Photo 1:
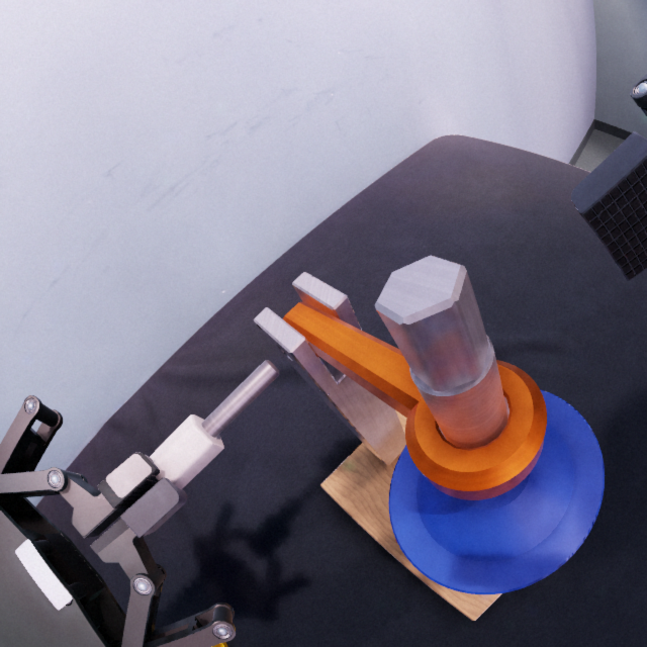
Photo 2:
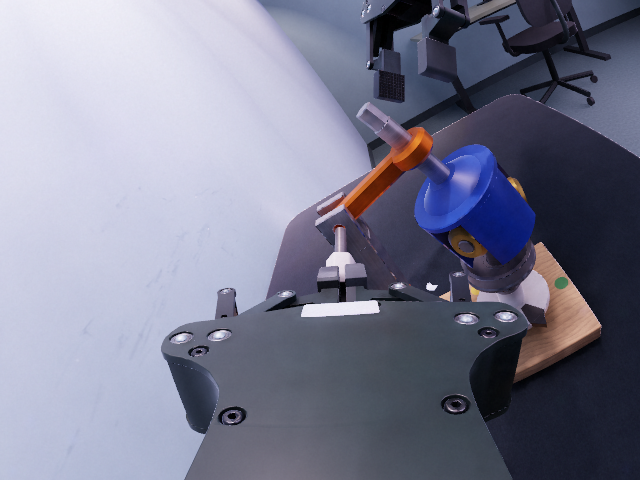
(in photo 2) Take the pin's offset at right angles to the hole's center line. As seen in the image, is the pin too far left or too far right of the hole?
Too far right

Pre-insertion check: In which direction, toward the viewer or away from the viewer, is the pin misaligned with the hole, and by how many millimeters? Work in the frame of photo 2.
Toward the viewer, 2.5 mm

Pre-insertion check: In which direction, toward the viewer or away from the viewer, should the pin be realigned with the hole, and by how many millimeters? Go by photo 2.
Away from the viewer, 2.5 mm

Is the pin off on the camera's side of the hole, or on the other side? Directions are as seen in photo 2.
the camera's side
